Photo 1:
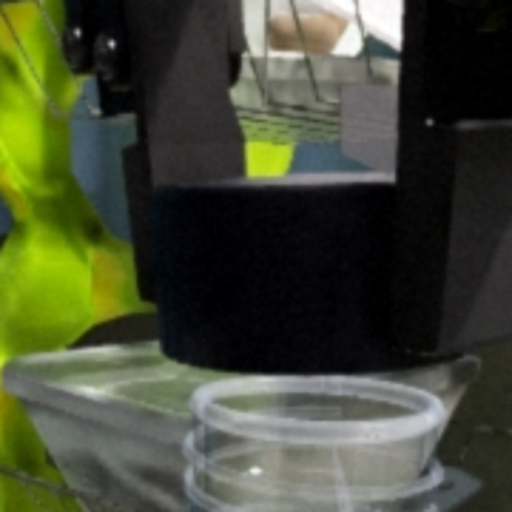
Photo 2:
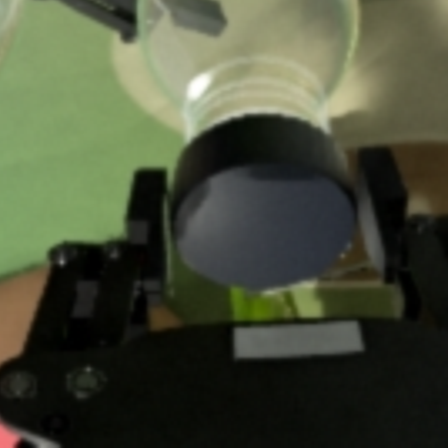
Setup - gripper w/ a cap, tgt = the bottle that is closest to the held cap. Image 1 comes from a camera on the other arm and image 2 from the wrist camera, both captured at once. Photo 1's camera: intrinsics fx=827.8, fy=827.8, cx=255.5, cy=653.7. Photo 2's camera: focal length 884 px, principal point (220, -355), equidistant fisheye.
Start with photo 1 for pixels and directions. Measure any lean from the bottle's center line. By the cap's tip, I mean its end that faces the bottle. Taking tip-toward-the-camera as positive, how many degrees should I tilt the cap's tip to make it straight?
3.1 degrees

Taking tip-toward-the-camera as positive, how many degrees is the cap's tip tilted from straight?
-3.1 degrees

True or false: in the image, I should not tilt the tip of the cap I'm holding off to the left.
False

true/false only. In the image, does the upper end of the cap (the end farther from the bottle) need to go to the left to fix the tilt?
false

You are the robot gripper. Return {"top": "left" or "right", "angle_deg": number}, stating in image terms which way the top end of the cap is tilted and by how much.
{"top": "left", "angle_deg": 2.8}
